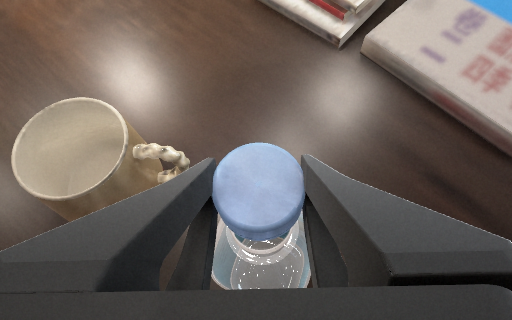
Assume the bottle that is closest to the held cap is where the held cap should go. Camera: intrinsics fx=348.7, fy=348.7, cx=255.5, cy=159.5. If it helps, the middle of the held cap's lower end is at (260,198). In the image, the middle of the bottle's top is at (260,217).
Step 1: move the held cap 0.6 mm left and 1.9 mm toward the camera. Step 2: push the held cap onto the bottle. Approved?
Not yet. Tilt the held cap's top 3° away from the camera, pivoting on its leading end. Then make that move, and guide it straight on.

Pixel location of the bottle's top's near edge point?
(265,251)

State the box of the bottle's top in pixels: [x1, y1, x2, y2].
[227, 186, 294, 251]

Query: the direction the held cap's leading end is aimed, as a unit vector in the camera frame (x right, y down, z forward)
[0.05, 0.39, 0.92]

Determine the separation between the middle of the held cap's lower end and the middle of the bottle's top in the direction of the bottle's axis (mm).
17.3 mm

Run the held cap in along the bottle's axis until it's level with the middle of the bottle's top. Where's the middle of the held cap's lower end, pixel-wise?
(261,212)

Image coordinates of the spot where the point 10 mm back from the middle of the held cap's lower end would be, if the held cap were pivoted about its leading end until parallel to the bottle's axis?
(258,188)

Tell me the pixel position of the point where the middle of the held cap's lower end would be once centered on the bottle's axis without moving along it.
(259,203)
